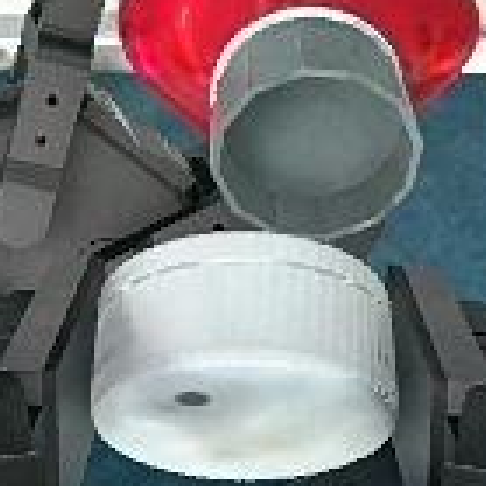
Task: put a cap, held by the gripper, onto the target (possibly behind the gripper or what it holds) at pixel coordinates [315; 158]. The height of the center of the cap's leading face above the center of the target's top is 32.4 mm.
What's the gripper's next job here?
Tilt the cap's rear end 19° closer to the camera, pivoting on its leading end. Move the cap 12.5 mm right and 1.5 mm closer to the camera. Then push it straight on.
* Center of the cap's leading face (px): [243, 306]
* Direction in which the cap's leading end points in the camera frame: [0.02, -0.76, 0.65]
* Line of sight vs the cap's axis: 62°
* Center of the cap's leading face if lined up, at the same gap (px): [331, 293]
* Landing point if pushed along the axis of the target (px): [240, 171]
